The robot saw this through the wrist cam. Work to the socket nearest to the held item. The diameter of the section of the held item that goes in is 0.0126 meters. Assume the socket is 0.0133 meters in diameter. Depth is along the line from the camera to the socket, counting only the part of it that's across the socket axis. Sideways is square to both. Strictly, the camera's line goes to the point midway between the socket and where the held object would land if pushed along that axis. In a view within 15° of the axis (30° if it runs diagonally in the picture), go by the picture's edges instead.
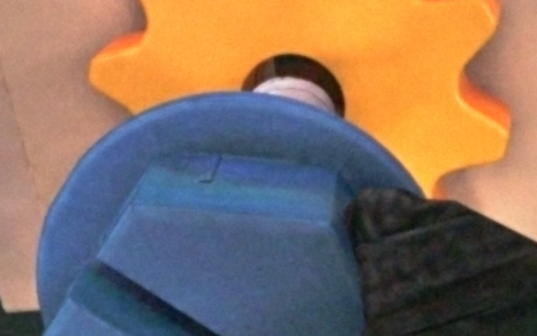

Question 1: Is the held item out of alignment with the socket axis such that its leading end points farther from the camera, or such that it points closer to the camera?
farther

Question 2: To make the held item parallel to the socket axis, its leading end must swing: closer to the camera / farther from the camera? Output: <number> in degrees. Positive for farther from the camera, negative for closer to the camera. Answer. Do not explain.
-5

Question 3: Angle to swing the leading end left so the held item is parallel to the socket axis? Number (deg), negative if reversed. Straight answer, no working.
-5

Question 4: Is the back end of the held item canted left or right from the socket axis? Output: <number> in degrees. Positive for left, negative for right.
-5
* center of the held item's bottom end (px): [283, 121]
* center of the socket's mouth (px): [291, 106]
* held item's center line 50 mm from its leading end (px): [231, 311]
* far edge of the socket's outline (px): [266, 148]
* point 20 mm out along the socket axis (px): [256, 164]

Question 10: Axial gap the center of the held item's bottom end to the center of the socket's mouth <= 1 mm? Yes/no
no
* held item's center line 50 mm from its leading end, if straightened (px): [162, 323]
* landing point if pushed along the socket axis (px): [293, 105]
